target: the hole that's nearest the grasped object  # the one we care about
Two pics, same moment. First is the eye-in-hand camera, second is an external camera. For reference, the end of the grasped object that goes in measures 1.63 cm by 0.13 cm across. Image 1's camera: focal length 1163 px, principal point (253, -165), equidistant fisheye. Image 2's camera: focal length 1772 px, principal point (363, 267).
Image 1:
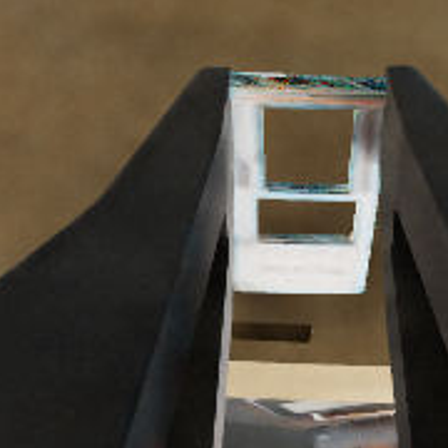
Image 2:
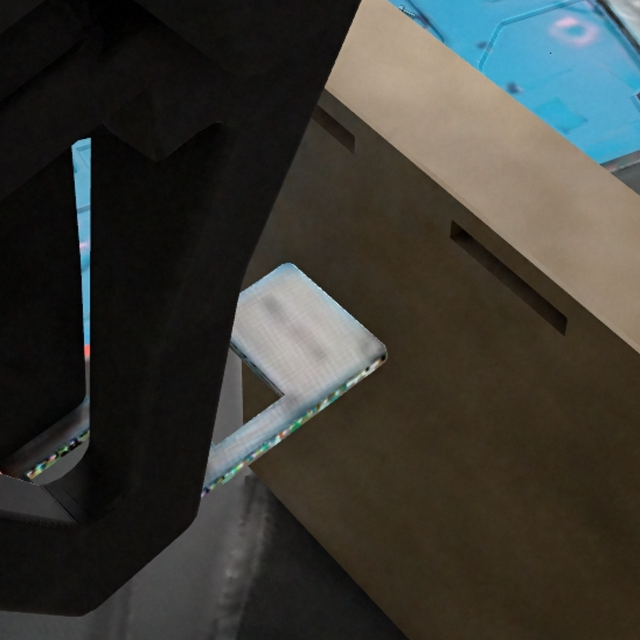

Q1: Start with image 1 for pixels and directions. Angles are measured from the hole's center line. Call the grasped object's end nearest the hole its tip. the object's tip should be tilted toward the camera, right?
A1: no
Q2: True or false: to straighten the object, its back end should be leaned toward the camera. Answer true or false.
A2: true
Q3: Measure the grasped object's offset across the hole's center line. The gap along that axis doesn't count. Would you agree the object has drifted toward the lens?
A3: Yes
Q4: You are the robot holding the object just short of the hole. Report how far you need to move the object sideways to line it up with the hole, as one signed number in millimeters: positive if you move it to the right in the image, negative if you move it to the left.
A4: -6.3 mm
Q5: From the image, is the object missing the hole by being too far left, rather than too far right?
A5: No
